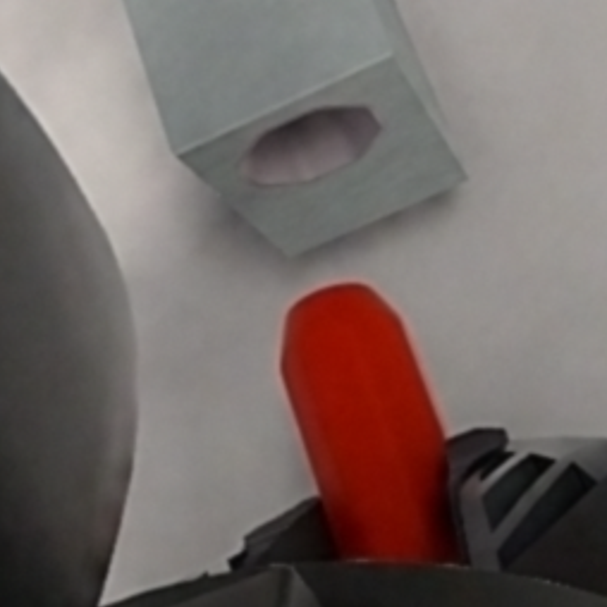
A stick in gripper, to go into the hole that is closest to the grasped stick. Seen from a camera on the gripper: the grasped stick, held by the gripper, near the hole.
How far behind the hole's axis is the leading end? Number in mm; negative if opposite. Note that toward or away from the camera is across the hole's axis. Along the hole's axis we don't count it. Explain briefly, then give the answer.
Leading end at [328, 303], hole at [311, 147]
Gap along the axis ≈ 23.3 mm
Pushed straight in, it lands at [277, 163]
Its miss has a component of 3.4 px away from the viewer
Scale that way ≈ 2.94 px/mm
Offset = 3.4 / 2.94 = 1.2 mm
=> 1.2

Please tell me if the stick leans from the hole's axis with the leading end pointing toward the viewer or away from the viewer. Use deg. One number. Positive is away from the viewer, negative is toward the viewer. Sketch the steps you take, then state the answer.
Leading end at [328, 303]
30 mm back along its center line: [400, 508]
If it were straight, that would be at [403, 510]
The difference has a component of 2.1 px toward the viewer
At about 1.54 px/mm, that's 2.1 / 1.54 = 1.4 mm
Its tail end leans asin(1.4 / 30) = 3° that way, so its leading end points away from the viewer
=> 3

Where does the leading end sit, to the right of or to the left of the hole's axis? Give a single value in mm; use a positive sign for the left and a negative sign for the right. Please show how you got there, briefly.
Leading end at [328, 303], hole at [311, 147]
Gap along the axis ≈ 23.3 mm
Pushed straight in, it lands at [277, 163]
Its miss has a component of 37.4 px to the left
Scale that way ≈ 6.8 px/mm
Offset = 37.4 / 6.8 = 5.5 mm
=> 5.5
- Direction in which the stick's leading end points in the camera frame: [-0.24, -0.83, 0.51]
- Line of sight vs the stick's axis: 68°
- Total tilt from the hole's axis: 3°
